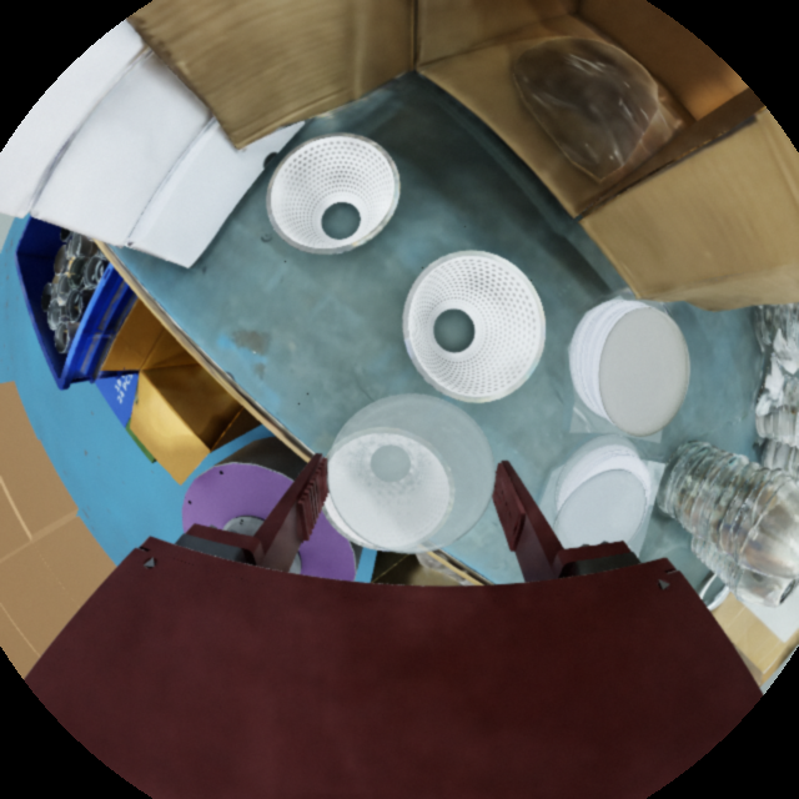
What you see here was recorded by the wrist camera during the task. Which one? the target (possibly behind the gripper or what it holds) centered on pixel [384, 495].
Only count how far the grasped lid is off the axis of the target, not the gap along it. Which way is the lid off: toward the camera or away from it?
Toward the camera, 16.3 mm.

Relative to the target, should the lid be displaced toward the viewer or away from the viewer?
Away from the viewer

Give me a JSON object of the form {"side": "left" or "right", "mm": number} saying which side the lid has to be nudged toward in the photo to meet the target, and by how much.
{"side": "left", "mm": 12.8}

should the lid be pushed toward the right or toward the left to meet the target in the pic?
toward the left

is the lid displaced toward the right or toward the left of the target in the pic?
toward the right

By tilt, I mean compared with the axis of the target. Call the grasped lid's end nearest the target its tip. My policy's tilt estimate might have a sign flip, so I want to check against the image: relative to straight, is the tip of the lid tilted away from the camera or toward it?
The tip is tilted away from the camera.

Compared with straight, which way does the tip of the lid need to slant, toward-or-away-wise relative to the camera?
Toward the camera

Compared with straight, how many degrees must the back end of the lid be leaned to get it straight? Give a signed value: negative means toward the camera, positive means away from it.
+6°
